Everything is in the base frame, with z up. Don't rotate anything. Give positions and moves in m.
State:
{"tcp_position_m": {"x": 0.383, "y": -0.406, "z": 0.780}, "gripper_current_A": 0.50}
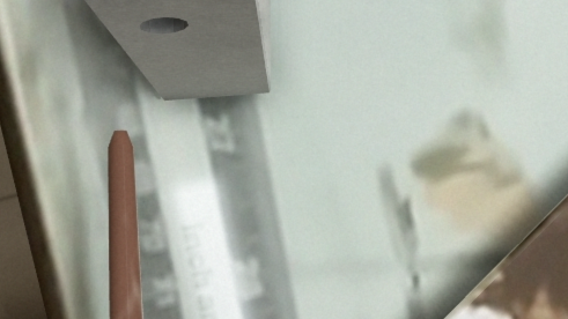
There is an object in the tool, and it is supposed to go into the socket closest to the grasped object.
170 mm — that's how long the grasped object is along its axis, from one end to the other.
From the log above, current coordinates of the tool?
{"x": 0.383, "y": -0.406, "z": 0.780}
